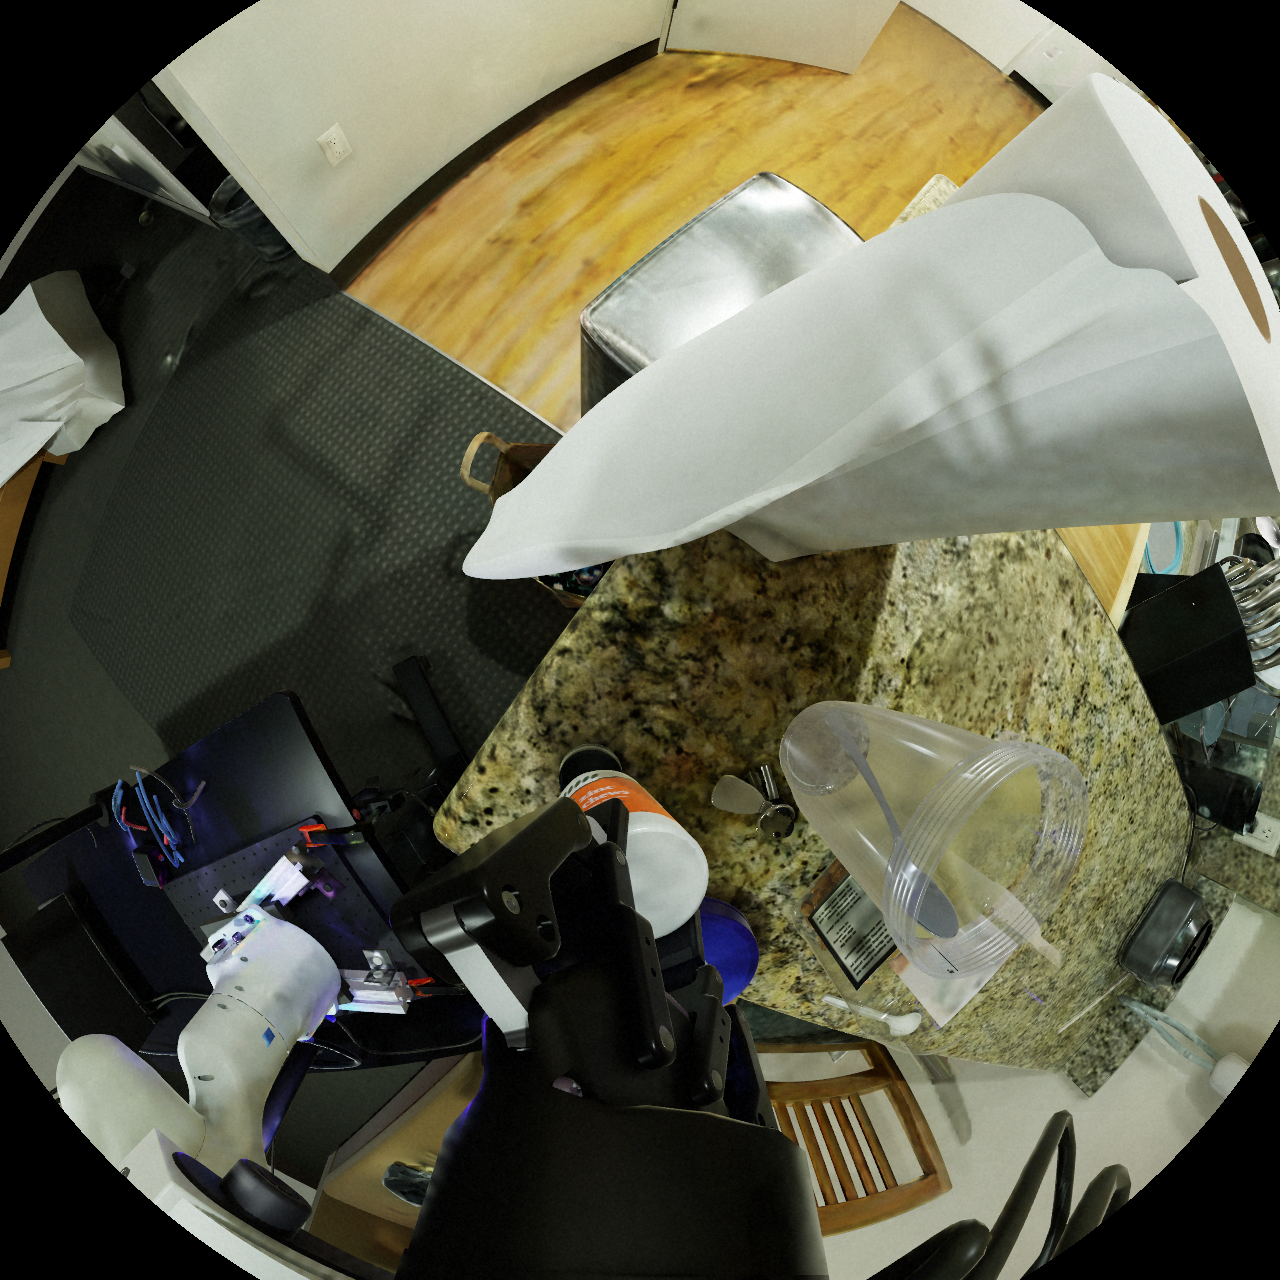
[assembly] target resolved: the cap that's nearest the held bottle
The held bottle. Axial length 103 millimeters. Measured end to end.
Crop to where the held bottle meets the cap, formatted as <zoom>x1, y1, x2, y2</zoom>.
<zoom>440, 640, 740, 940</zoom>
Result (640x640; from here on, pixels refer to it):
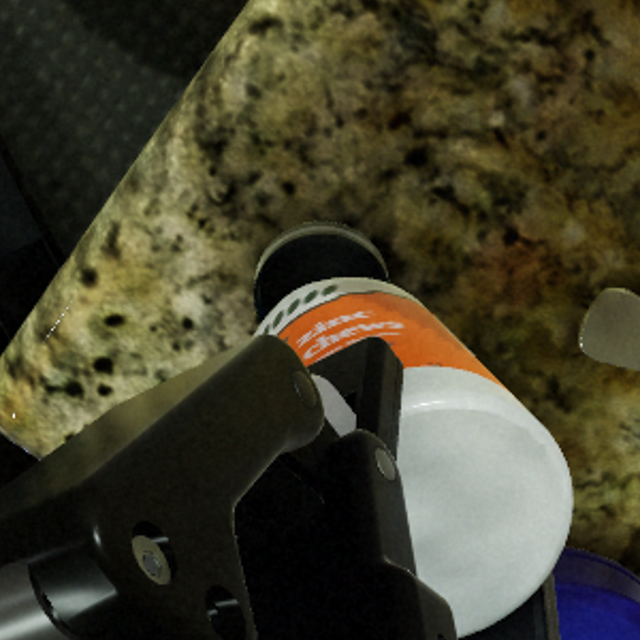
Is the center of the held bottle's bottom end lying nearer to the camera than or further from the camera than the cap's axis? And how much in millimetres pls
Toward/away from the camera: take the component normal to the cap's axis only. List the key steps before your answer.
Leading end at (330, 348), cap at (322, 299)
Gap along the axis ≈ 36.6 mm
Pushed straight in, it lands at (327, 297)
Its miss has a component of 1.7 px nearer to the camera
Scale that way ≈ 3.2 px/mm
Offset = 1.7 / 3.2 = 0.5 mm
Final answer: 0.5 mm nearer
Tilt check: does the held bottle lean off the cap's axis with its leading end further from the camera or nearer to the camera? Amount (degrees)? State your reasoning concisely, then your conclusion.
Leading end at (330, 348)
50 mm back along its center line: (372, 418)
If it were straight, that would be at (336, 442)
The difference has a component of 19.5 px nearer to the camera
At about 4.02 px/mm, that's 19.5 / 4.02 = 4.9 mm
Its tail end leans asin(4.9 / 50) = 6° that way, so its leading end points further from the camera
Final answer: 6° further
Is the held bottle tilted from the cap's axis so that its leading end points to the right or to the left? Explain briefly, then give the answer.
Leading end at (330, 348)
50 mm back along its center line: (372, 418)
If it were straight, that would be at (336, 442)
The difference has a component of 36.6 px to the right
At about 4.69 px/mm, that's 36.6 / 4.69 = 7.8 mm
Its tail end leans asin(7.8 / 50) = 9° that way, so its leading end points to the left
Final answer: left
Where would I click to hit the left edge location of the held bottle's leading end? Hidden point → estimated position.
(259, 354)
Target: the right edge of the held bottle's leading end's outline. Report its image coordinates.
(400, 341)
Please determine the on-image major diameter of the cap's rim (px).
129
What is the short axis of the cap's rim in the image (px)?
118
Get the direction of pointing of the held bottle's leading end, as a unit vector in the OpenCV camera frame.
[-0.26, 0.00, 0.97]
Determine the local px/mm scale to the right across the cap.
3.5
